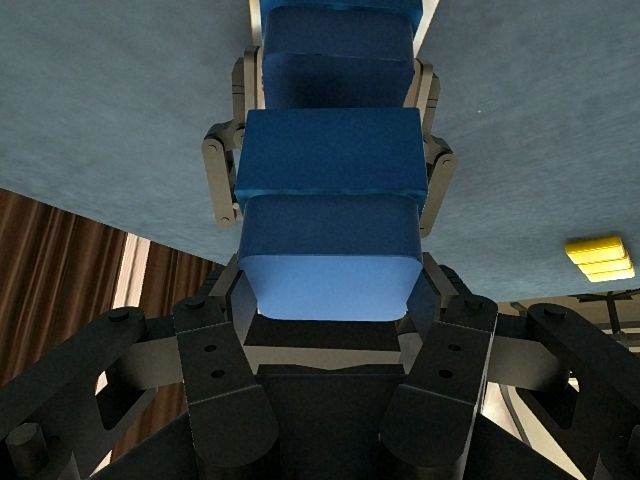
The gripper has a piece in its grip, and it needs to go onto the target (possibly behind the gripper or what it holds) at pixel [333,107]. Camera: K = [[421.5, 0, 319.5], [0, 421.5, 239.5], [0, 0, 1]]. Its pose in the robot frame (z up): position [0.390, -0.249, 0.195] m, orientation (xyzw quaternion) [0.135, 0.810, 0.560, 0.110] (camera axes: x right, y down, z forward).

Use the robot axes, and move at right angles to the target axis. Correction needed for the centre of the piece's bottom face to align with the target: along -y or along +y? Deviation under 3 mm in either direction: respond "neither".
-y

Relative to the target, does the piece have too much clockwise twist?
No.

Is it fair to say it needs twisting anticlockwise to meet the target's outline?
No

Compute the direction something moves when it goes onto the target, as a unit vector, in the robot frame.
[0.00, 0.00, -1.00]

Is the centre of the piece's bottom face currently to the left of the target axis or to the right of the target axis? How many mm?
right, 0.6 mm

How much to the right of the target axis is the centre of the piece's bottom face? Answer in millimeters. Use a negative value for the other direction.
+0.6

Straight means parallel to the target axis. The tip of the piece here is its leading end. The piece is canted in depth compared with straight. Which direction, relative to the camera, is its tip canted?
Away from the camera

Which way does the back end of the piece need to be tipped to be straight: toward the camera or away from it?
The back end needs to be tipped away from the camera.

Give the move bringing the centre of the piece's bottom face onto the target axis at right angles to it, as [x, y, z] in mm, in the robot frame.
[-2.3, -8.8, 0.0]

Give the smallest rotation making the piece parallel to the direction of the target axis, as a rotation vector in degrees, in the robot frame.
[-9, 3, 0]

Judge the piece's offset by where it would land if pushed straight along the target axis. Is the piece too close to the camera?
No.

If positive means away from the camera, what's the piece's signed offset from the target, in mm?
+9.1 mm

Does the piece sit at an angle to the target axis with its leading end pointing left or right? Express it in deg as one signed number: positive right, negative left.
+0.3

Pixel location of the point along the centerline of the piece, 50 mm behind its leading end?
[331, 269]

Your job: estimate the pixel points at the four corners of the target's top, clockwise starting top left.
[258, 50], [421, 61], [387, 149], [267, 142]

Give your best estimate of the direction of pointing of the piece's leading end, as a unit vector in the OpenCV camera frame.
[0.03, -0.87, 0.50]

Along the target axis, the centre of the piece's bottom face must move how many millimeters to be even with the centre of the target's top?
23.0 mm

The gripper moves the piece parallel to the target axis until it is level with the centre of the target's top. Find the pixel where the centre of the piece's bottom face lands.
[334, 120]
